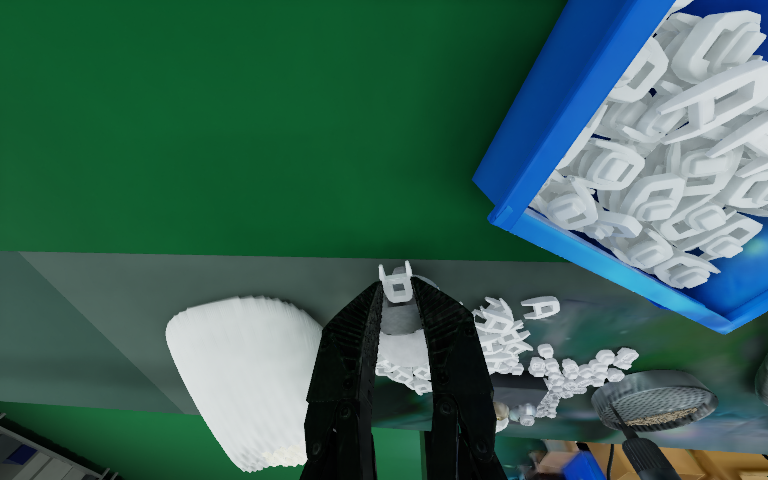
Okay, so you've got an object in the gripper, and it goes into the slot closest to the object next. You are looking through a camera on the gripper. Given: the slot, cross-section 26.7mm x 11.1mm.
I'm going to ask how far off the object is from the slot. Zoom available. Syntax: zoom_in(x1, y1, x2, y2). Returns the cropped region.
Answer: zoom_in(350, 240, 450, 340)
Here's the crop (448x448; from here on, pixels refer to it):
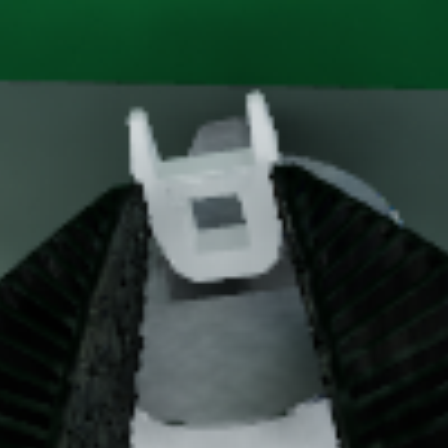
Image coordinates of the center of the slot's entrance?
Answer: (230,270)
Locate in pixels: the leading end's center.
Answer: (229,267)
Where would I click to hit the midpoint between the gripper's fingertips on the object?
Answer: (212,190)
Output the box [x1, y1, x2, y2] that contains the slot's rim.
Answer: [151, 236, 312, 305]
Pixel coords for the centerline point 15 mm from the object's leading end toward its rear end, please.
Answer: (212,190)
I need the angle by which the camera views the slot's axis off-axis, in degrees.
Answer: 44.9
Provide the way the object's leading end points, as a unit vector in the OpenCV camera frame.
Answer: [0.21, 0.91, 0.36]
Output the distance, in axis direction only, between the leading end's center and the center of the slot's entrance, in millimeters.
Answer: 2
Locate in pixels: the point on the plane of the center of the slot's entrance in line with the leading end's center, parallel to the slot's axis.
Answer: (232,277)
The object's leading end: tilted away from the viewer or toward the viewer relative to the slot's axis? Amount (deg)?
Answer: 9.1° toward
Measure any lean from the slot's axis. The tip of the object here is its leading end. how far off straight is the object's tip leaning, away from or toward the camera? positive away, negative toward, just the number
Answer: -9.1°
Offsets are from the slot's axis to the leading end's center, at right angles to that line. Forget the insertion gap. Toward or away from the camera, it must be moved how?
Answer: Away from the camera
